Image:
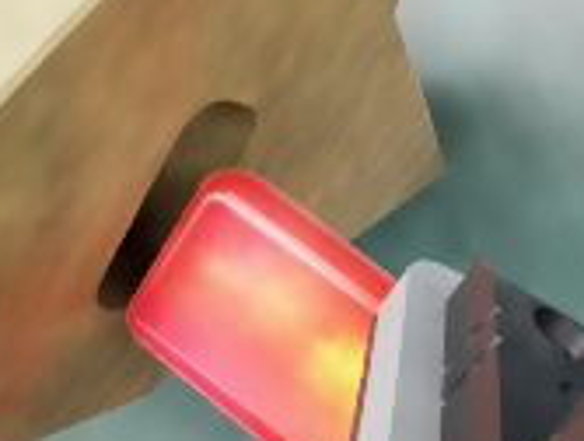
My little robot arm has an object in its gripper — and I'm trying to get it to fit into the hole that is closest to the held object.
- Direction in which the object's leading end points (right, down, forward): [-0.77, -0.60, 0.23]
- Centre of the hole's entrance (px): [175, 212]
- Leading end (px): [171, 241]

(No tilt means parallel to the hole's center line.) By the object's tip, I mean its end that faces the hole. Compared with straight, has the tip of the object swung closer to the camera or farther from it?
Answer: closer

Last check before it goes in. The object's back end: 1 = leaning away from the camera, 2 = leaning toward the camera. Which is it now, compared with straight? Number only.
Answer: 1
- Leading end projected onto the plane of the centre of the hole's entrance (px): [158, 229]
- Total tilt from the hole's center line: 8 degrees
